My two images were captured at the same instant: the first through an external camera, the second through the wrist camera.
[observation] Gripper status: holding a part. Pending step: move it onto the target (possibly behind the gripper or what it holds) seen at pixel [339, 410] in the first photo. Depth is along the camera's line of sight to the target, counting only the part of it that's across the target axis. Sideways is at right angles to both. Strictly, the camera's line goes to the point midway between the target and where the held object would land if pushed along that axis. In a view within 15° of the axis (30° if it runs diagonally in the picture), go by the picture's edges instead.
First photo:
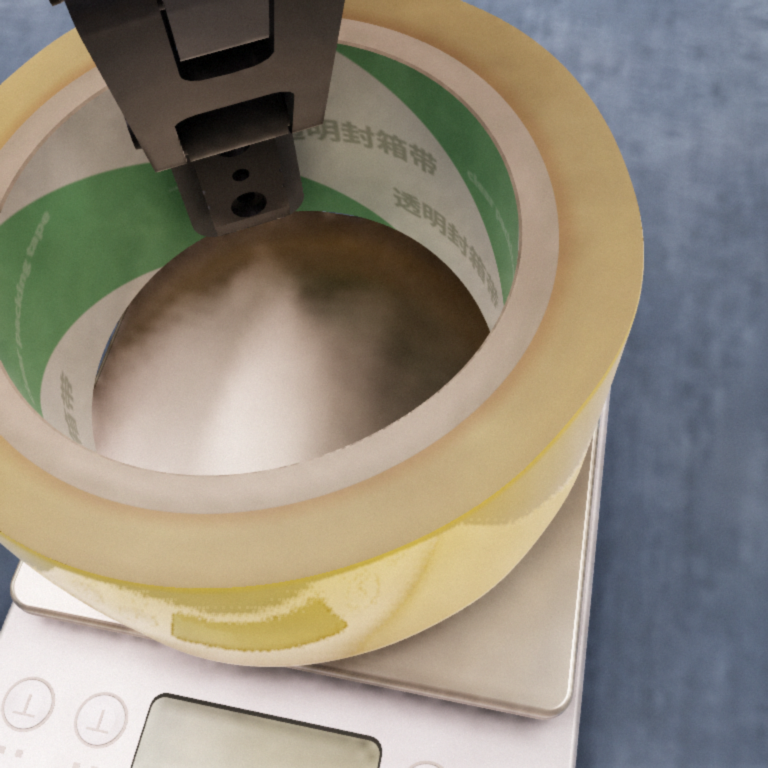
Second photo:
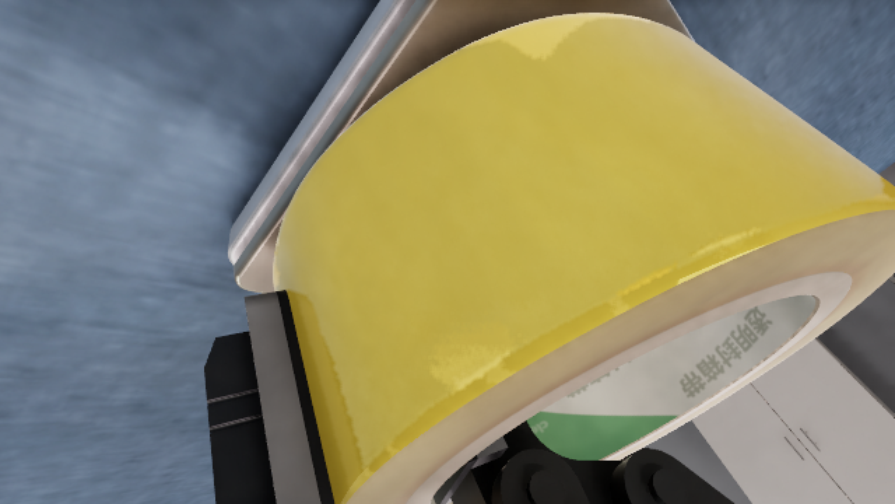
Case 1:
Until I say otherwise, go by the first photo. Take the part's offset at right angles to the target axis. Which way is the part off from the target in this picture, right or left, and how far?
Left, 6 mm

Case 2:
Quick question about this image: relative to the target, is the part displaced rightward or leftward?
It's displaced leftward.

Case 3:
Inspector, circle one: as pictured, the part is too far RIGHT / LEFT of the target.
Left

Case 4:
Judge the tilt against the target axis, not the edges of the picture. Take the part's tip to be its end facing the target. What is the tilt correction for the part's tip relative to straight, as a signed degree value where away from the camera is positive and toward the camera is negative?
-2°

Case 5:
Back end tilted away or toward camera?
toward

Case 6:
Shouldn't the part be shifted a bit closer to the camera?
Yes

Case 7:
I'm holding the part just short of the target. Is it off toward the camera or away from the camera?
It's off away from the camera.

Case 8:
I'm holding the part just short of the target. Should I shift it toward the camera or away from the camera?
I should shift it toward the camera.

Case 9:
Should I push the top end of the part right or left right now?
Right

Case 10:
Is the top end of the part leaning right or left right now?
Left
